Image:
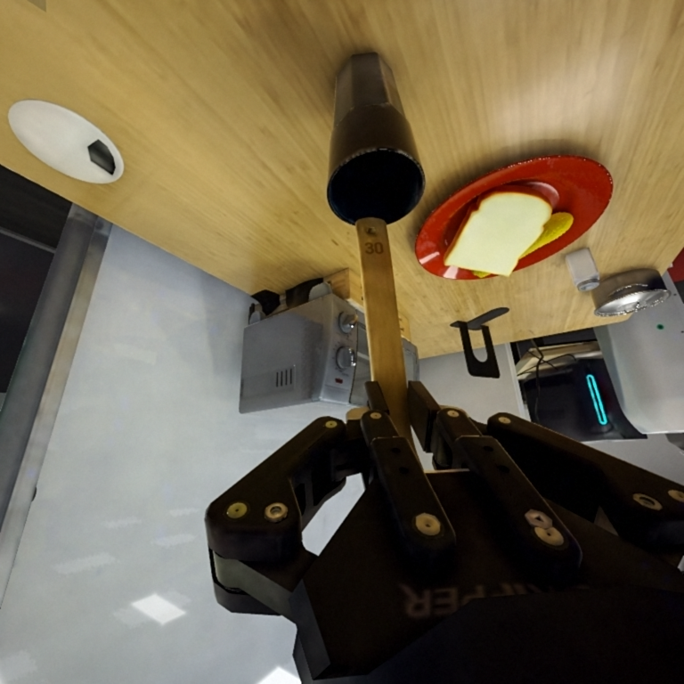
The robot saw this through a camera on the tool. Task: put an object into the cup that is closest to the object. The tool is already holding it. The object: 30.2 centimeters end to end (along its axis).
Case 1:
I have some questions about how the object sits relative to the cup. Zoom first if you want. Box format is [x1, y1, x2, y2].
[230, 90, 490, 350]
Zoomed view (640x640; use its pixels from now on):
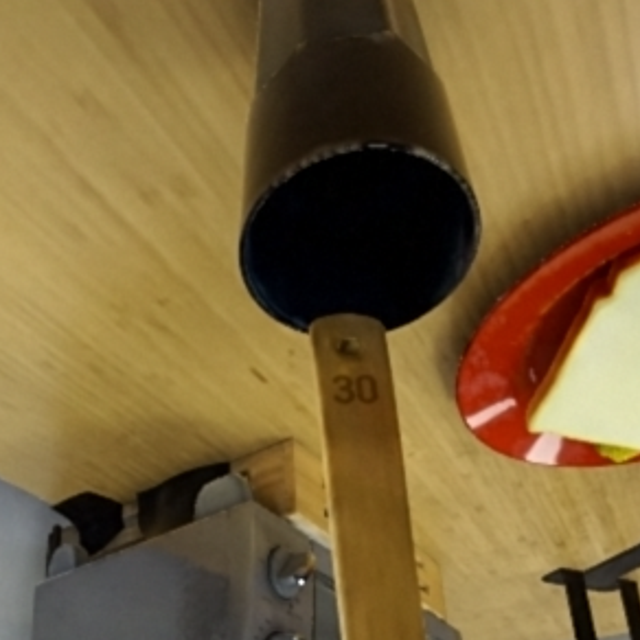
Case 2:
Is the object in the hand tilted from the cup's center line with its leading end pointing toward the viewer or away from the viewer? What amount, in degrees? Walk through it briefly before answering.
If it were straight, the object would be seen about 49° from end-on
It's seen about 41° from end-on
Its rear end leans 49 - 41 = 8° toward the viewer, so its leading end points away from the viewer
=> away, 8°
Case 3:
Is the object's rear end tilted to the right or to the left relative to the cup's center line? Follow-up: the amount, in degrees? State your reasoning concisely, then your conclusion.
Leading end at (343, 322)
50 mm back along its center line: (357, 441)
If it were straight, that would be at (355, 455)
The difference has a component of 3.3 px to the right
At about 3.37 px/mm, that's 3.3 / 3.37 = 1.0 mm
Its rear end leans asin(1.0 / 50) = 1° that way, so its leading end points to the left
=> right, 1°
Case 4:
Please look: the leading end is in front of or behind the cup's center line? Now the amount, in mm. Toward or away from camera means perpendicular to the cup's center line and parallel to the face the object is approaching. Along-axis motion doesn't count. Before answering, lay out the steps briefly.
Leading end at (343, 322), cup at (358, 256)
Gap along the axis ≈ 16.6 mm
Pushed straight in, it lands at (340, 282)
Its miss has a component of 22.5 px away from the viewer
Scale that way ≈ 2.35 px/mm
Offset = 22.5 / 2.35 = 9.6 mm
=> behind, 9.6 mm
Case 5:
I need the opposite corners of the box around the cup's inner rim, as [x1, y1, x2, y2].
[244, 150, 475, 336]
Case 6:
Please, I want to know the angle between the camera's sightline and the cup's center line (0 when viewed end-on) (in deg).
45°
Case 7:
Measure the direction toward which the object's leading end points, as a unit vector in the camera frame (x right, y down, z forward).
[-0.04, -0.89, 0.46]
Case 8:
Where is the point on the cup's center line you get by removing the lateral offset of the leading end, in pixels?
(362, 298)
